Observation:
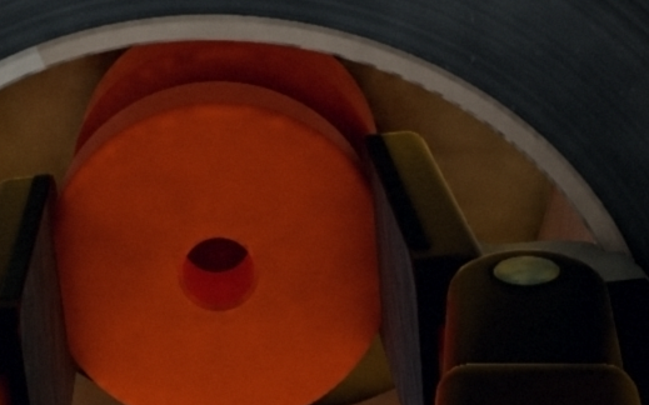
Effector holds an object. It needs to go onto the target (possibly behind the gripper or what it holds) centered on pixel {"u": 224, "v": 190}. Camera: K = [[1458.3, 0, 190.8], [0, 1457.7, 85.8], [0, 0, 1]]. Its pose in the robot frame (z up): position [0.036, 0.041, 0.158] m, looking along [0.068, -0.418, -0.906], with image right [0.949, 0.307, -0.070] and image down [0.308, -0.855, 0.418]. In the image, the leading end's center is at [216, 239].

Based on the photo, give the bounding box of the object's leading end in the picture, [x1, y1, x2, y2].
[51, 79, 380, 390]

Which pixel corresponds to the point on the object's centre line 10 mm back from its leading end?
[218, 273]

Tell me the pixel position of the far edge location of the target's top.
[211, 321]

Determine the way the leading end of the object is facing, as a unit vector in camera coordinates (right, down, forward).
[-0.01, -0.25, 0.97]

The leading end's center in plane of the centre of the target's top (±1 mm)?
No

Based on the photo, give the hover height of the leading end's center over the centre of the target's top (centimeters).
1.05 cm

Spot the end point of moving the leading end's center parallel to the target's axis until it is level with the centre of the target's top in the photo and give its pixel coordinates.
[221, 192]

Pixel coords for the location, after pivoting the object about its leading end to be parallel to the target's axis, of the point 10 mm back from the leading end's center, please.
[211, 288]

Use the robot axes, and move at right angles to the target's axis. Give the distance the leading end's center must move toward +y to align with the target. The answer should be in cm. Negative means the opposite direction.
0.04

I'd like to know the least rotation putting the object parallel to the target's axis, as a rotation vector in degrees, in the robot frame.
[11, -1, 0]

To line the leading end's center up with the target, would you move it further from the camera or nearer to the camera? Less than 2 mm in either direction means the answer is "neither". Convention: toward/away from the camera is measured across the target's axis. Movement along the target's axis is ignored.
neither

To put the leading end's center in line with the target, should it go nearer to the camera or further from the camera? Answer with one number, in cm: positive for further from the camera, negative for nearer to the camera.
-0.03

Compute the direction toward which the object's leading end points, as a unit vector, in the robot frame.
[-0.02, -0.19, -0.98]

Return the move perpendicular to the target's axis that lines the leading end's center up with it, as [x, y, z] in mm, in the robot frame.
[0.3, 0.4, 0.0]

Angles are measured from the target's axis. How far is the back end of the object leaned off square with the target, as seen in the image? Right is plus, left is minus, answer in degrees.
3°

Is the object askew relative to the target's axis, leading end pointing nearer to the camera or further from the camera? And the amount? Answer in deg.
Further, 11°

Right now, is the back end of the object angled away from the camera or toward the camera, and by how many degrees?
Toward the camera, 11 degrees
